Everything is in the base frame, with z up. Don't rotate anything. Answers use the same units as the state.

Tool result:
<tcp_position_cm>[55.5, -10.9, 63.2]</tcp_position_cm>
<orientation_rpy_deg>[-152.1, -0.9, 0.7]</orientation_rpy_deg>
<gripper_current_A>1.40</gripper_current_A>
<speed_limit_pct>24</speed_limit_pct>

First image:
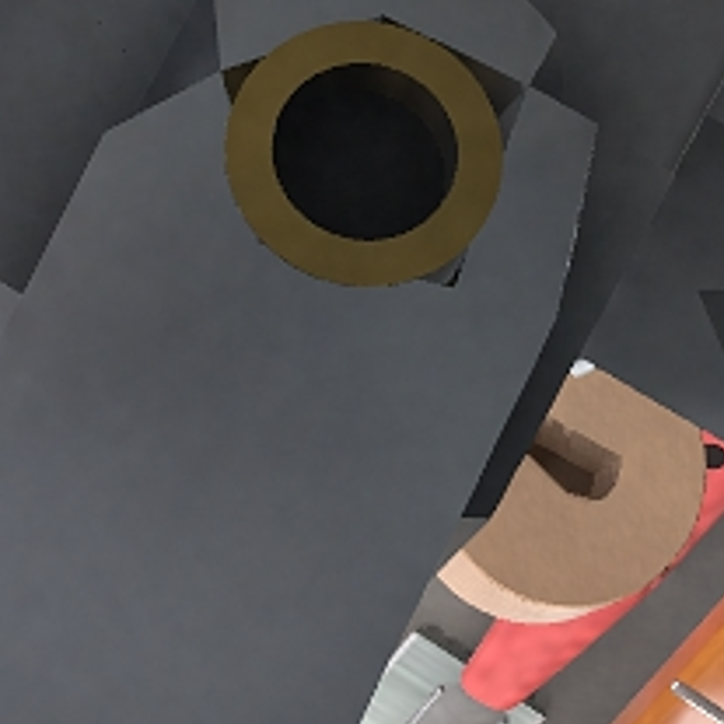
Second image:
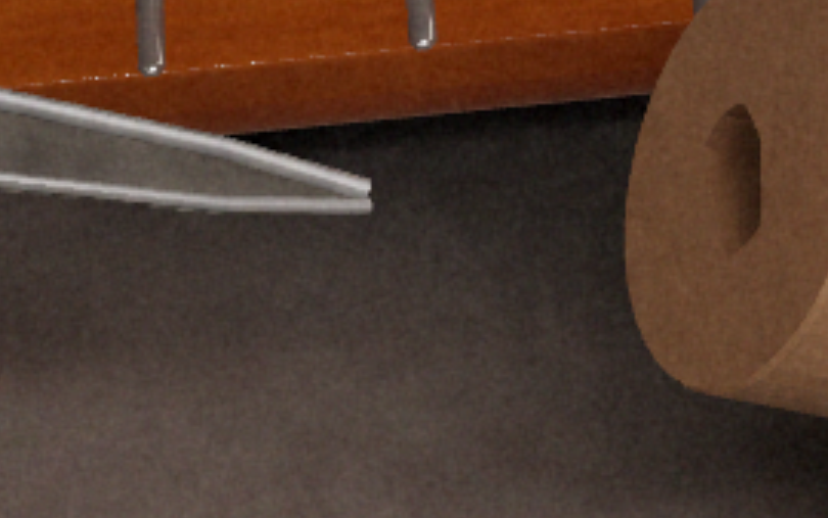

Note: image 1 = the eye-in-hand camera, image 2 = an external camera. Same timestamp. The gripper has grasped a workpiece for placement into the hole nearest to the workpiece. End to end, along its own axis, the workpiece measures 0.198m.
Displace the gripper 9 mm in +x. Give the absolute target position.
[56.4, -10.9, 63.2]
